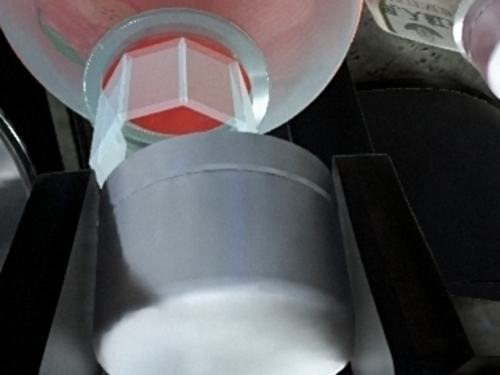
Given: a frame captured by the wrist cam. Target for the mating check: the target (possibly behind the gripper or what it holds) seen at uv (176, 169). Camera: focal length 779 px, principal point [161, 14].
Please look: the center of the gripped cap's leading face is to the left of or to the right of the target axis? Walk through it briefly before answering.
Leading end at [217, 202], target at [176, 169]
Gap along the axis ≈ 12.1 mm
Pushed straight on, it lands at [213, 146]
Its miss has a component of 37.5 px right
Scale that way ≈ 6.81 px/mm
Offset = 37.5 / 6.81 = 5.5 mm
=> Right
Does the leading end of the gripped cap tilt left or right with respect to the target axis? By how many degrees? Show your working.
Leading end at [217, 202]
20 mm back along its center line: [228, 353]
If it were straight, that would be at [226, 327]
The difference has a component of 2.6 px right
At about 9.02 px/mm, that's 2.6 / 9.02 = 0.3 mm
Its tail end leans asin(0.3 / 20) = 1° that way, so its leading end points left
=> Left, 1°
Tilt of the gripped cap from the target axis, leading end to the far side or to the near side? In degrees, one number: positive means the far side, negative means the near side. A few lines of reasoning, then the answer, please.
Leading end at [217, 202]
20 mm back along its center line: [228, 353]
If it were straight, that would be at [226, 327]
The difference has a component of 31.8 px to the far side
At about 6.22 px/mm, that's 31.8 / 6.22 = 5.1 mm
Its tail end leans asin(5.1 / 20) = 15° that way, so its leading end points to the near side
=> -15
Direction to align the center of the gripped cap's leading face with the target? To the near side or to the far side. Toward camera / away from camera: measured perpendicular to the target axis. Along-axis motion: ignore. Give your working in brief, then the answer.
Leading end at [217, 202], target at [176, 169]
Gap along the axis ≈ 12.1 mm
Pushed straight on, it lands at [213, 146]
Its miss has a component of 22.5 px to the near side
Scale that way ≈ 5.44 px/mm
Offset = 22.5 / 5.44 = 4.1 mm
=> Far side
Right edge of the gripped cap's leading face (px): [335, 197]
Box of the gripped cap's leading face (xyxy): [99, 128, 336, 263]
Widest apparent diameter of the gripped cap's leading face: 237 px
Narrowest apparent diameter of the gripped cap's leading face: 135 px
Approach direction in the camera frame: [0.01, -0.47, 0.88]
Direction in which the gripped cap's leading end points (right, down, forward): [-0.01, -0.68, 0.74]
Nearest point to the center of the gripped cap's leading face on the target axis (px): [176, 227]
